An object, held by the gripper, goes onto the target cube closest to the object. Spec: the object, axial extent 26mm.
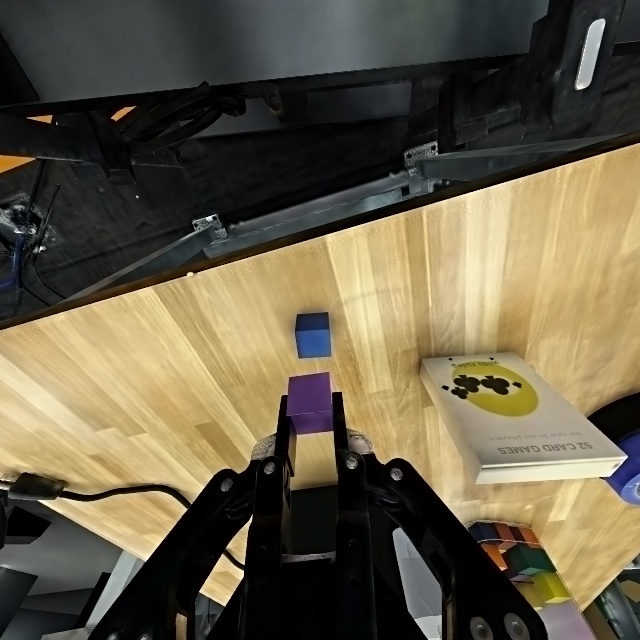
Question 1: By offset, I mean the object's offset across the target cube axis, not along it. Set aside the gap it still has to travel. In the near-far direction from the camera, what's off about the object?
It's too far from the camera.
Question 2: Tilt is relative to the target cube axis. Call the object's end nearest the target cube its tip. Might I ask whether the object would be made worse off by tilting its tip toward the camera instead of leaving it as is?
Yes
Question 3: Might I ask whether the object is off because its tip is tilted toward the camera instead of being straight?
Yes
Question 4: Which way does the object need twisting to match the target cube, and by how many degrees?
Clockwise, 7.0°
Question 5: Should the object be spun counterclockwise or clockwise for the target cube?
Clockwise
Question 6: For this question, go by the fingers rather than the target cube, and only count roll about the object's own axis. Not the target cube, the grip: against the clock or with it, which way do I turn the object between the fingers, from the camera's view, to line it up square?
with
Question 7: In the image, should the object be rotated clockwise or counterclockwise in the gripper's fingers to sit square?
clockwise
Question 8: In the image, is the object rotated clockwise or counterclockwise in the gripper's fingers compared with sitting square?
counterclockwise
